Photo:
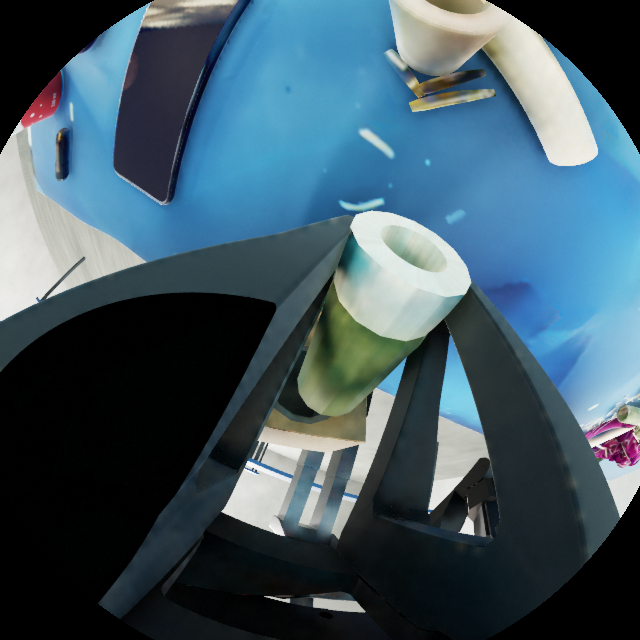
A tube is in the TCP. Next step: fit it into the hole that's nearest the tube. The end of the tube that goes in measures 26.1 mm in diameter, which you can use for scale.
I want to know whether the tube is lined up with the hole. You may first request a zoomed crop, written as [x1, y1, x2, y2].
[180, 150, 500, 470]
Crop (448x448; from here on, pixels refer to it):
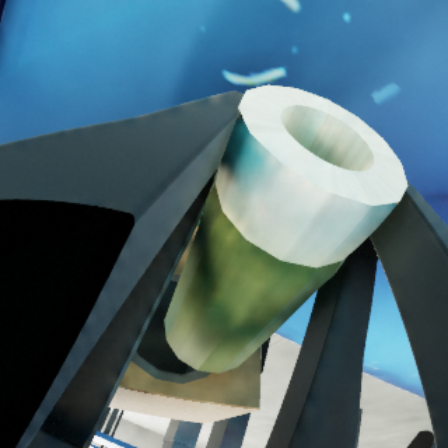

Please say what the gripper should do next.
Swing the tube's back end 7° right and 3° toward the bottom of the picture, pivoting on its leading end. Shift the tube 9.3 mm left. Then guide it straight in.

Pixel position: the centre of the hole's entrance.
(176, 325)

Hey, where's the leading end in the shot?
(210, 328)

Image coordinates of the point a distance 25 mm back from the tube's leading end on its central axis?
(240, 281)

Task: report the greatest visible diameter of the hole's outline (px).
99

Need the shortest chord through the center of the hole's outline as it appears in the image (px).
87

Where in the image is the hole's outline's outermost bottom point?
(174, 374)

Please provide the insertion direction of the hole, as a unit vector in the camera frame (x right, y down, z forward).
[-0.35, 0.55, 0.76]

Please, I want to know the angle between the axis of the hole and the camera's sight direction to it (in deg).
27

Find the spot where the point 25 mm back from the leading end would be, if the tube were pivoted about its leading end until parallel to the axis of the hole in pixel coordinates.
(254, 289)

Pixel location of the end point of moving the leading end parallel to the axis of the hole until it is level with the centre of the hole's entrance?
(207, 331)
